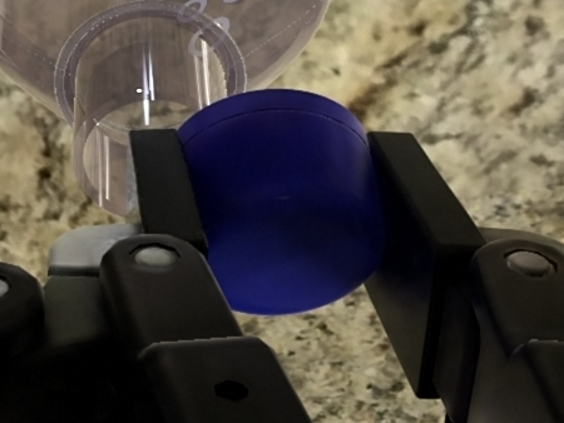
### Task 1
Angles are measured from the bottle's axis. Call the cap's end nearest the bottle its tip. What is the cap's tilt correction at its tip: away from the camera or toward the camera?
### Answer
The tip needs 13° away from the camera.
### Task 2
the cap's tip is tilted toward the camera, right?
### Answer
yes
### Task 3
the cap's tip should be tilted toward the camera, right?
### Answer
no
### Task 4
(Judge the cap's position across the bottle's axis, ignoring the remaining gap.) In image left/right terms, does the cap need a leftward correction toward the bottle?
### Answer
Yes
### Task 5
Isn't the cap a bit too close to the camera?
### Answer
Yes
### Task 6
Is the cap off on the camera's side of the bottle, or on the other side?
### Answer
the camera's side
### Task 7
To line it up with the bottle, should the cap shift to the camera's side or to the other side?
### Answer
the other side
